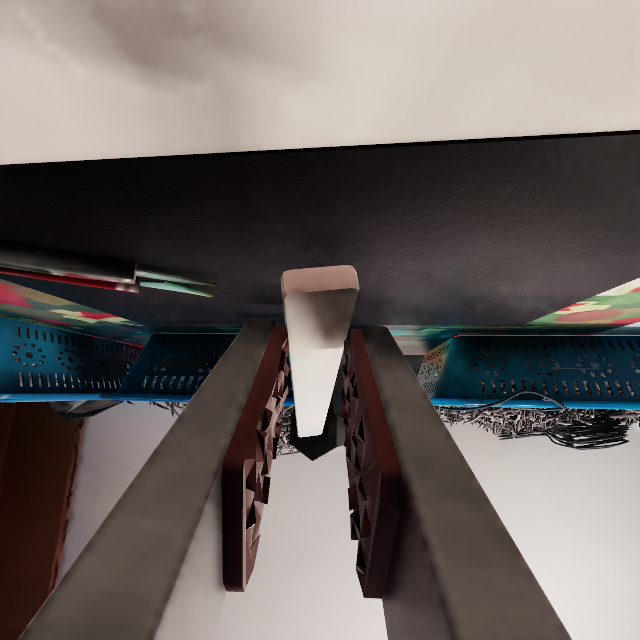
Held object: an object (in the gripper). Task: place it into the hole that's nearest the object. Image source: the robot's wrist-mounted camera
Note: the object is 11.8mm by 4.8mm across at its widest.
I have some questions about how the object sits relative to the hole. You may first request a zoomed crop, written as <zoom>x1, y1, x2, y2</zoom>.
<zoom>210, 370, 340, 500</zoom>
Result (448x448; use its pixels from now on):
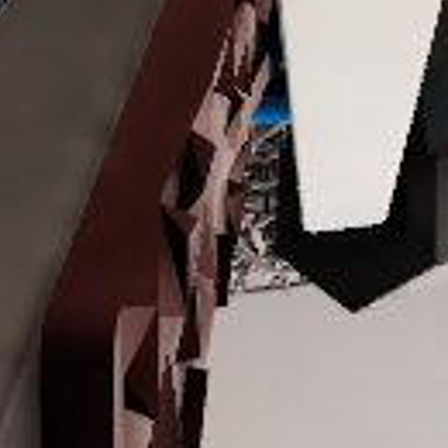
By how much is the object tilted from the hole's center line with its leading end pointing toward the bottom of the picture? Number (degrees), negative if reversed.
+9
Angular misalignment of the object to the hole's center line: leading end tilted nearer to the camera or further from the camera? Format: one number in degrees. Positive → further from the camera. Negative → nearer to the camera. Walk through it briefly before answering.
Leading end at (343, 211)
50 mm back along its center line: (349, 131)
If it were straight, that would be at (141, 249)
The difference has a component of 192.5 px nearer to the camera
At about 8.38 px/mm, that's 192.5 / 8.38 = 23.0 mm
Its back end leans asin(23.0 / 50) = 27° that way, so its leading end points further from the camera
Answer: +27
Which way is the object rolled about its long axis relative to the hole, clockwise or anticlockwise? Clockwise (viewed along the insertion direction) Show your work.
Across its leading end, its midline runs from (301, 216) to (385, 206)
Matched to the hole, that would run from (301, 208) to (385, 214)
So it's rolled about 11° anticlockwise
Answer: Anticlockwise
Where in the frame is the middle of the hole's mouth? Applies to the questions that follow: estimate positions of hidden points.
(353, 207)
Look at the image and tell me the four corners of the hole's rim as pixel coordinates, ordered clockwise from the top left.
(303, 171), (407, 175), (406, 245), (301, 238)
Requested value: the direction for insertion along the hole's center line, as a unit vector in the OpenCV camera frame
[0.40, 0.20, 0.90]
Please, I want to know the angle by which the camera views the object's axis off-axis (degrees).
9
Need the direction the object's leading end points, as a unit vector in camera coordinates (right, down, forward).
[-0.04, 0.45, 0.89]
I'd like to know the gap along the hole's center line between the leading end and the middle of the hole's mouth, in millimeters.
4.3
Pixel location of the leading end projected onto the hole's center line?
(341, 210)
